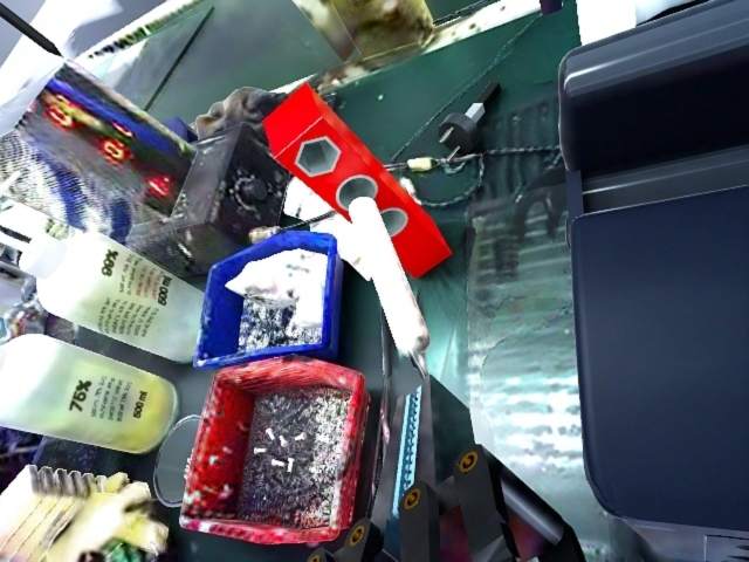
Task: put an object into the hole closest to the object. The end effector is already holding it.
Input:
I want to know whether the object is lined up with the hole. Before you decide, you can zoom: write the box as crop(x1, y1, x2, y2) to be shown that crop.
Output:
crop(310, 160, 430, 280)
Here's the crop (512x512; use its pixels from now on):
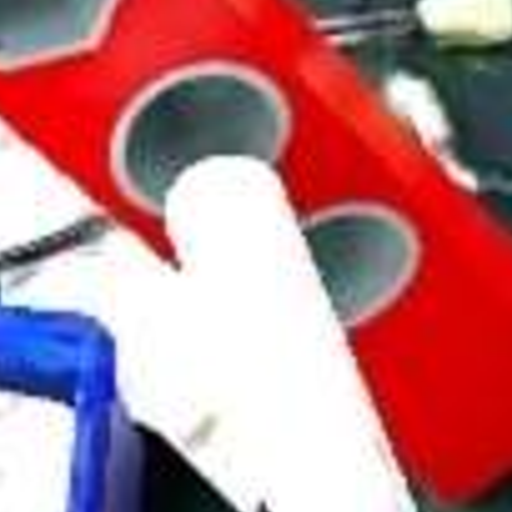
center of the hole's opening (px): (199, 143)
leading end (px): (217, 192)
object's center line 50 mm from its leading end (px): (316, 442)
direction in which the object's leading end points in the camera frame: [-0.27, -0.72, 0.64]
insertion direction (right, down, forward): [-0.30, -0.72, 0.62]
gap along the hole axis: 7.8 mm
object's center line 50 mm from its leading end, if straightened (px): (329, 442)
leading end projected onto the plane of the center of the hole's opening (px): (202, 158)
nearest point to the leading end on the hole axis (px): (215, 177)
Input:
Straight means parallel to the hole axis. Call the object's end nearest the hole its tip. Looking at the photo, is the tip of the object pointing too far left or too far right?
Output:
It's pointing too far right.
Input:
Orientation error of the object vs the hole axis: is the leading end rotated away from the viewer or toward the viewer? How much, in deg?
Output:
away, 1°
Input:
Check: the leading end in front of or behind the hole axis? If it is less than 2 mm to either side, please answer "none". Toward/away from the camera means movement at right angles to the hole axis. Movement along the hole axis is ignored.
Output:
behind
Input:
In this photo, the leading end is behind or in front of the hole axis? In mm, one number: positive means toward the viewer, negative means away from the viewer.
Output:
-2.7
